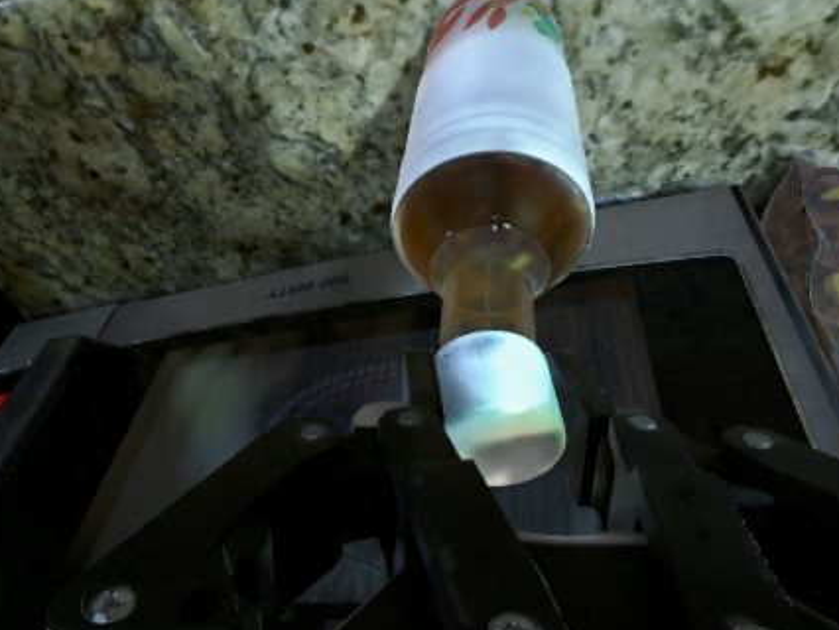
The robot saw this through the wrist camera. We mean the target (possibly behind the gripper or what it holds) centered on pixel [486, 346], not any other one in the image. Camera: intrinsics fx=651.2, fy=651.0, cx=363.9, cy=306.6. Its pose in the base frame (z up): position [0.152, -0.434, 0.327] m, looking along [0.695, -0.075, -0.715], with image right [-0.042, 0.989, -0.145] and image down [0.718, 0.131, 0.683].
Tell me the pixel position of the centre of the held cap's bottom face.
(486, 373)
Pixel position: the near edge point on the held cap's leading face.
(487, 330)
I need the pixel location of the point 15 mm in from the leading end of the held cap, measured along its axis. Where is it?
(493, 420)
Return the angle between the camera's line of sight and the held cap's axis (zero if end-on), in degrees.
47.8
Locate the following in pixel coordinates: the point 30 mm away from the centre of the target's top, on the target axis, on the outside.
(485, 439)
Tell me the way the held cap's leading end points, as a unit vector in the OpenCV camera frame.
[0.03, -0.66, 0.75]
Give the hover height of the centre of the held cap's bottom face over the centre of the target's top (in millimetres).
9.6
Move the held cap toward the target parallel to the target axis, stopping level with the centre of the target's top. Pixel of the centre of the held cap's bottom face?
(487, 346)
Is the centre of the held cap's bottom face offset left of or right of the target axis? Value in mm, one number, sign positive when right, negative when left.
0.1
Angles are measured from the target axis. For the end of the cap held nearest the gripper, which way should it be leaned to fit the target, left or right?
left
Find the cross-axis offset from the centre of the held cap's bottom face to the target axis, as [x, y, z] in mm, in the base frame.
[0.0, -0.1, 0.0]
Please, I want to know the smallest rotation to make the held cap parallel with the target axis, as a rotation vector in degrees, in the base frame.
[7, 3, 0]
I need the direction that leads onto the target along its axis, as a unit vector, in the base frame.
[0.00, 0.00, -1.00]
